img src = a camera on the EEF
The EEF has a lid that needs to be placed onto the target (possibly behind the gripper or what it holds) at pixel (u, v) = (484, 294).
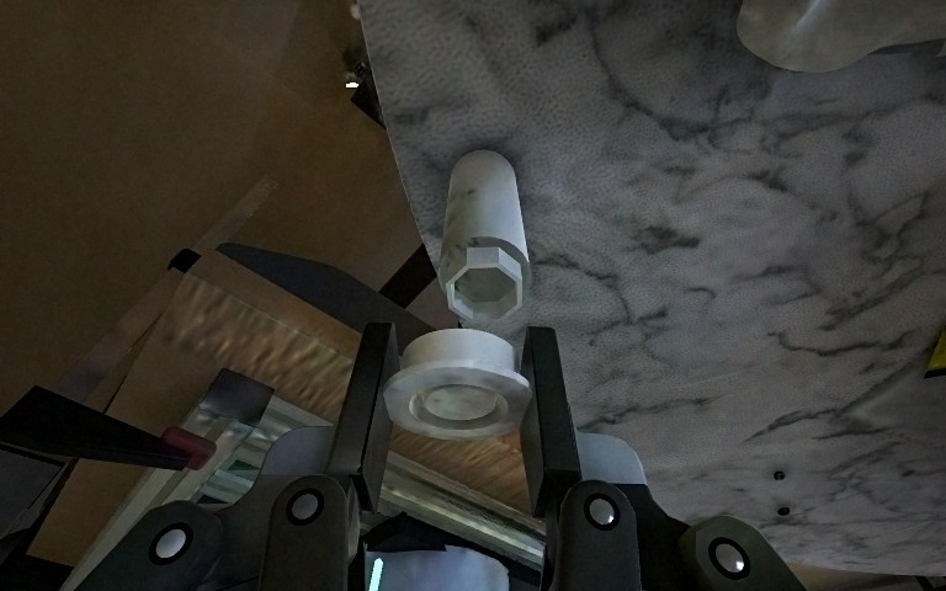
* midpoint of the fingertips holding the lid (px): (461, 347)
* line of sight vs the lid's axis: 58°
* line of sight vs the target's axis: 38°
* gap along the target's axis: 26 mm
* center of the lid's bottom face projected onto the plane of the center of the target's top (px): (463, 297)
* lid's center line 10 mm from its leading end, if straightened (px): (459, 395)
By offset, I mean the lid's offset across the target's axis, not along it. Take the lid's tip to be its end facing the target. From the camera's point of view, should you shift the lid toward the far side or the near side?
The near side
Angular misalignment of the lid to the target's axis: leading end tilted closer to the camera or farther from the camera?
closer
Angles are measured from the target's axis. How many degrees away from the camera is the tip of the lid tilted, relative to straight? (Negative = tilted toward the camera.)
-11°
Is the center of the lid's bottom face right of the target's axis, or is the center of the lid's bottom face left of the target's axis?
left
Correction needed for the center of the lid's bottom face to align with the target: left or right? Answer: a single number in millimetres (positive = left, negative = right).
-6
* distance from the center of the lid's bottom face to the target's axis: 6 mm
